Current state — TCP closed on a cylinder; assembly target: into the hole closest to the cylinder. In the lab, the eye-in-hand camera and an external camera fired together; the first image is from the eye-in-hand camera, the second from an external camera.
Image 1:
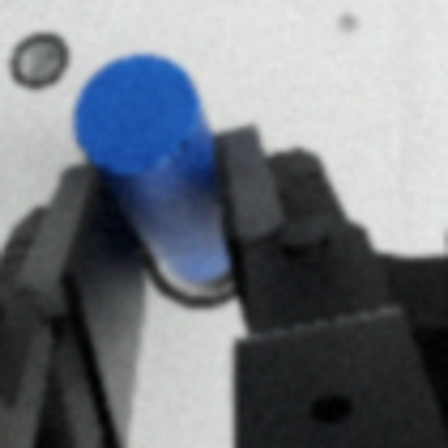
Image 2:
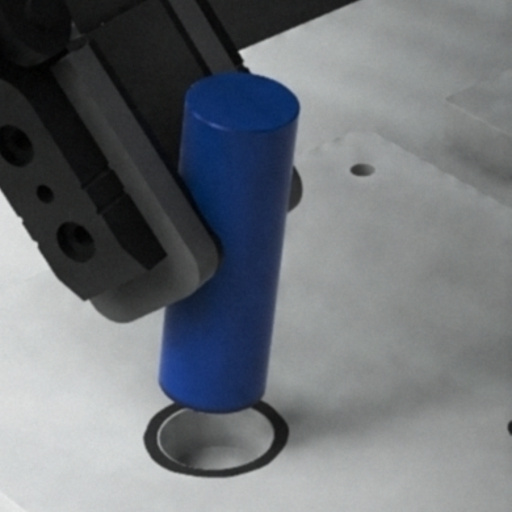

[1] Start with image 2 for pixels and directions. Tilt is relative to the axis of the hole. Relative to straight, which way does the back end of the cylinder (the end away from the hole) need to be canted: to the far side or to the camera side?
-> Far side
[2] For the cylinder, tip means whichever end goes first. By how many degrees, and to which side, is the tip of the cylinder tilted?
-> 7° to the left
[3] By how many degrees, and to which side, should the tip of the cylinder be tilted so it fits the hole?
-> 7° to the right
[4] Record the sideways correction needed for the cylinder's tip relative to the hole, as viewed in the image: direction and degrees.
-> Right, 7°
